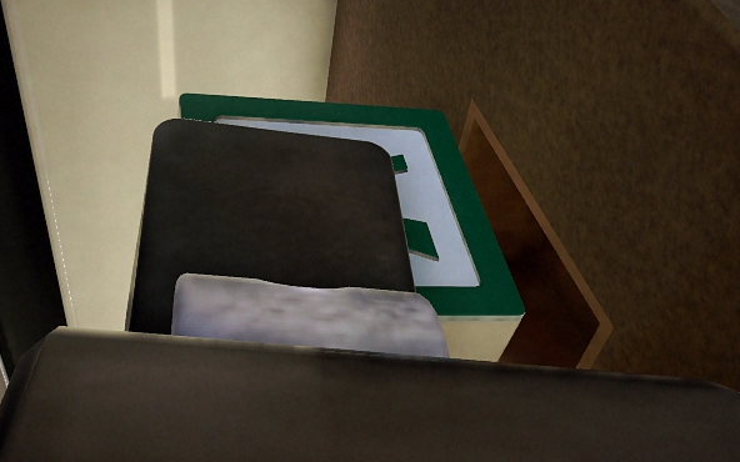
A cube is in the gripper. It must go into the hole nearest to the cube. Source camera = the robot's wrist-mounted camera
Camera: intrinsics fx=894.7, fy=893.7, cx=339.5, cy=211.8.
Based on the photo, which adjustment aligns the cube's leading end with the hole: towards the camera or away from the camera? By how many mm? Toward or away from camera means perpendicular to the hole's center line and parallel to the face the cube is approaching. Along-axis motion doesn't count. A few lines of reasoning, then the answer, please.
Leading end at (438, 295), hole at (497, 296)
Gap along the axis ≈ 10.4 mm
Pushed straight in, it lands at (520, 278)
Its miss has a component of 26.5 px towards the camera
Scale that way ≈ 3.73 px/mm
Offset = 26.5 / 3.73 = 7.1 mm
Answer: Away, 7.1 mm

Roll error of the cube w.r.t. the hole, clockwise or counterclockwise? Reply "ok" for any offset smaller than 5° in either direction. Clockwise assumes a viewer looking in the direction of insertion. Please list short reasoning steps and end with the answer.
Across its leading end, its midline runs from (408, 204) to (475, 407)
Matched to the hole, that would run from (409, 200) to (473, 411)
So it's rolled about 2° counterclockwise
Answer: ok

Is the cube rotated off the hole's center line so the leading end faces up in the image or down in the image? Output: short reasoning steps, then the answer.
Leading end at (438, 295)
10 mm back along its center line: (353, 295)
If it were straight, that would be at (354, 313)
The difference has a component of 17.5 px up in the image
At about 9.21 px/mm, that's 17.5 / 9.21 = 1.9 mm
Its tail end leans asin(1.9 / 10) = 11° that way, so its leading end points down in the image
Answer: Down

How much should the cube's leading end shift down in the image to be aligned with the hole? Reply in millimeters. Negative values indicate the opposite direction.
1.5
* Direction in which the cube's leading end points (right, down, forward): [0.96, 0.03, 0.28]
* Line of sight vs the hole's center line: 65°
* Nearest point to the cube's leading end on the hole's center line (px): (419, 313)
